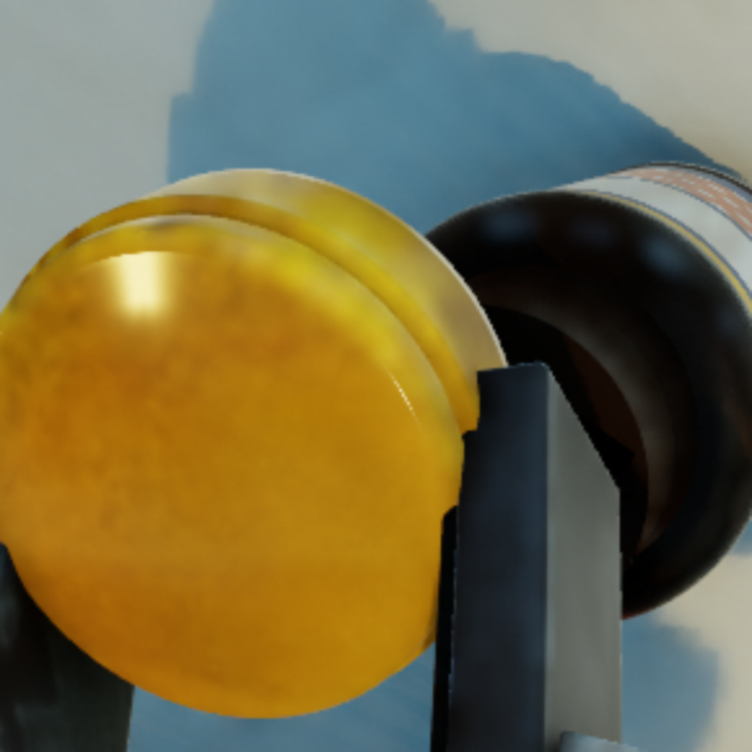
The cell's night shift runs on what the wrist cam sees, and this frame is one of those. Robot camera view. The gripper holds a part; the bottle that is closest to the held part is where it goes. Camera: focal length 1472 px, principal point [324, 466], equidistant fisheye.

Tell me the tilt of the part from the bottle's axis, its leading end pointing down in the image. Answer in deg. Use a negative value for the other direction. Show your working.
Leading end at [273, 414]
10 mm back along its center line: [221, 465]
If it were straight, that would be at [216, 442]
The difference has a component of 23.1 px down in the image
At about 13.21 px/mm, that's 23.1 / 13.21 = 1.7 mm
Its rear end leans asin(1.7 / 10) = 10° that way, so its leading end points up in the image
Answer: -10
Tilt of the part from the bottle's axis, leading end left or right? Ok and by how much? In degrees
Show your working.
Leading end at [273, 414]
10 mm back along its center line: [221, 465]
If it were straight, that would be at [216, 442]
The difference has a component of 4.2 px right
At about 12.2 px/mm, that's 4.2 / 12.2 = 0.3 mm
Its rear end leans asin(0.3 / 10) = 2° that way, so its leading end points left
Answer: Left, 2°
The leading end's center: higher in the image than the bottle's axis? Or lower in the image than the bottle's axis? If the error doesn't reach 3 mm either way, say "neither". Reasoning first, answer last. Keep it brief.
Leading end at [273, 414], bottle at [476, 478]
Gap along the axis ≈ 18.7 mm
Pushed straight on, it lands at [360, 373]
Its miss has a component of 94.2 px up in the image
Scale that way ≈ 10.82 px/mm
Offset = 94.2 / 10.82 = 8.7 mm
Answer: Higher
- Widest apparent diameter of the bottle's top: 351 px
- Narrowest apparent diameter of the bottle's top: 322 px
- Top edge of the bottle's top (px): [480, 302]
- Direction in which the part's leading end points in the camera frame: [0.35, -0.40, 0.85]
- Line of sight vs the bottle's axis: 22°
